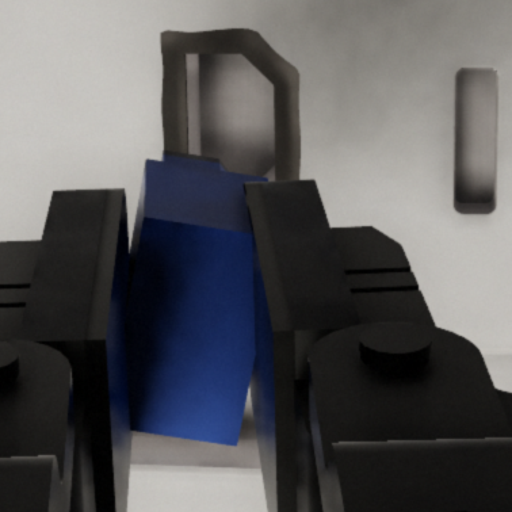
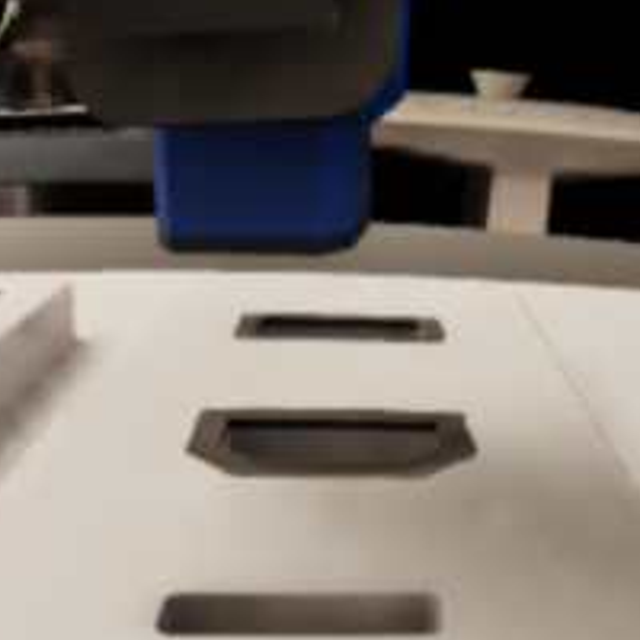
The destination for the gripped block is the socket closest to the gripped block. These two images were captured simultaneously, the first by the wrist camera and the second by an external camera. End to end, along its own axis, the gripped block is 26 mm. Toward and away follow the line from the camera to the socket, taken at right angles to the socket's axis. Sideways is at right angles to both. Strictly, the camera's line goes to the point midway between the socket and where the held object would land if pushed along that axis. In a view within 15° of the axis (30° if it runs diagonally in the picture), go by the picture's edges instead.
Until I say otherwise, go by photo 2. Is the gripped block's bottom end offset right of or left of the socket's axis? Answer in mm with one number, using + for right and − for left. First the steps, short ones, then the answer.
Leading end at [260, 238], socket at [328, 439]
Gap along the axis ≈ 15.8 mm
Pushed straight in, it lands at [257, 426]
Its miss has a component of 70.8 px left
Scale that way ≈ 11.84 px/mm
Offset = 70.8 / 11.84 = 6.0 mm
Answer: -6.0
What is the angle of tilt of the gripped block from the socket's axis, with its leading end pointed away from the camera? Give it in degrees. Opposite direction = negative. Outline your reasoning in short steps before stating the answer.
If it were straight, the gripped block would be seen about 81° from end-on
It's seen about 73° from end-on
Its back end leans 81 - 73 = 8° towards the camera, so its leading end points away from the camera
Answer: 8
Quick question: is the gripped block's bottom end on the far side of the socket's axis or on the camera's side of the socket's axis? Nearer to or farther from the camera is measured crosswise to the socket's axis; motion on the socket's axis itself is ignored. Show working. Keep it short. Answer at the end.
Photo 2: leading end at [260, 238], socket at [328, 439]
Photo 1: leading end at [187, 228], socket at [230, 135]
Let g be the gap along the axis, d the offset away from photo 2's camera, and s the offset to the right in photo 2
s ≈ -6.0 mm
In photo 2 it looks 15.8 mm out along the axis: 0.94 g + 0.35 d + 0.01 s = 15.8
In photo 1 it looks 0.0 mm across the axis (right is positive): -0.87 d - 0.49 s = 0.0
Solving: g = 15.6 mm, d = 3.4 mm
Answer: far side
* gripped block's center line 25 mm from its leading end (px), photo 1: [191, 328]
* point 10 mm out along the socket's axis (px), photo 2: [331, 319]
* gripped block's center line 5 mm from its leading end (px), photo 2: [258, 177]
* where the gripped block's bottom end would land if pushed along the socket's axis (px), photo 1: [206, 187]
